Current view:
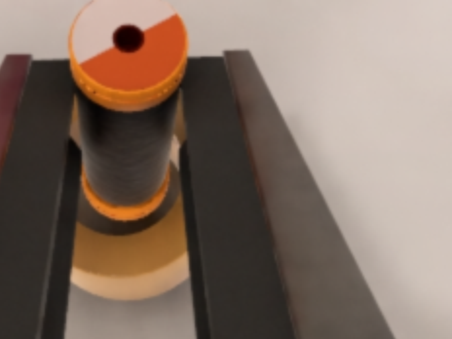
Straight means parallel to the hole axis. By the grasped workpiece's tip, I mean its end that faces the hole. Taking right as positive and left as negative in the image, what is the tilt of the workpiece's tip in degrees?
-5°
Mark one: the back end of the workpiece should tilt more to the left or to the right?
left
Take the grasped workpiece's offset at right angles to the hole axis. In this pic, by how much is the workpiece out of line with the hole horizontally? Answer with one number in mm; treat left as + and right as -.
-0.9 mm
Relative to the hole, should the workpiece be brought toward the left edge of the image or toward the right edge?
It should be brought toward the left edge.
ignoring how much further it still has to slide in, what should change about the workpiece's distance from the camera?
make it farther
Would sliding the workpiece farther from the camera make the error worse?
No
